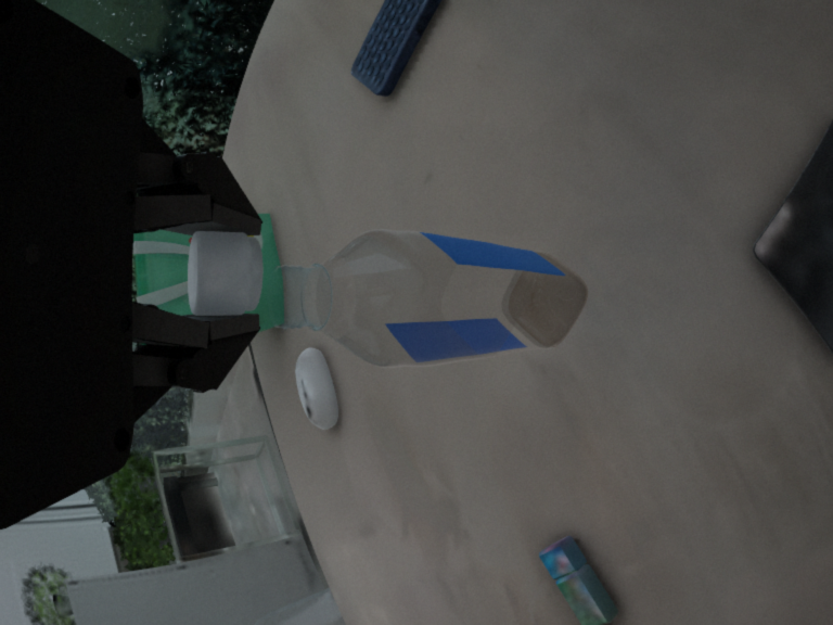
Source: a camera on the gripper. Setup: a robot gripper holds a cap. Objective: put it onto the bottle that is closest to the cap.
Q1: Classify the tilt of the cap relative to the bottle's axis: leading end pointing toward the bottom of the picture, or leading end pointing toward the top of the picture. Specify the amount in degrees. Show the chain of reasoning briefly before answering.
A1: Leading end at [252, 273]
20 mm back along its center line: [203, 273]
If it were straight, that would be at [203, 272]
The difference has a component of 0.4 px toward the bottom of the picture
At about 2.66 px/mm, that's 0.4 / 2.66 = 0.2 mm
Its back end leans asin(0.2 / 20) = 1° that way, so its leading end points toward the top of the picture
Answer: up, 1°
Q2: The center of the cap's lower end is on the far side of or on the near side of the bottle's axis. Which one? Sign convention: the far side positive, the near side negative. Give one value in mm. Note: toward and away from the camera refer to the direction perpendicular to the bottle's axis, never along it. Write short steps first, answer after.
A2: Leading end at [252, 273], bottle at [280, 297]
Gap along the axis ≈ 13.3 mm
Pushed straight on, it lands at [283, 274]
Its miss has a component of 1.6 px to the near side
Scale that way ≈ 0.87 px/mm
Offset = 1.6 / 0.87 = 1.8 mm
Answer: -1.8
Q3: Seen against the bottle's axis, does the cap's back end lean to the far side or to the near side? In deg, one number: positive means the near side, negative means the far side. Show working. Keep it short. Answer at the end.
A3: If it were straight, the cap would be seen about 73° from end-on
It's seen about 74° from end-on
Its back end leans 74 - 73 = 1° to the far side, so its leading end points to the near side
Answer: -1
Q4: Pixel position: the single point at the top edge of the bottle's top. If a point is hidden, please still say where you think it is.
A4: [281, 264]
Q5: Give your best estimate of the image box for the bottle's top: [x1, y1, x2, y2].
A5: [270, 264, 293, 328]
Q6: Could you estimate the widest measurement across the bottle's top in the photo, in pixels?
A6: 65 px
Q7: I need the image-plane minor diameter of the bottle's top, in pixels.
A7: 23 px
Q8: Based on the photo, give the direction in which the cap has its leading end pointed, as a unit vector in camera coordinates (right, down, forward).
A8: [0.78, -0.02, 0.63]
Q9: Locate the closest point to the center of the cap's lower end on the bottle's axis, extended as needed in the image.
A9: [250, 297]
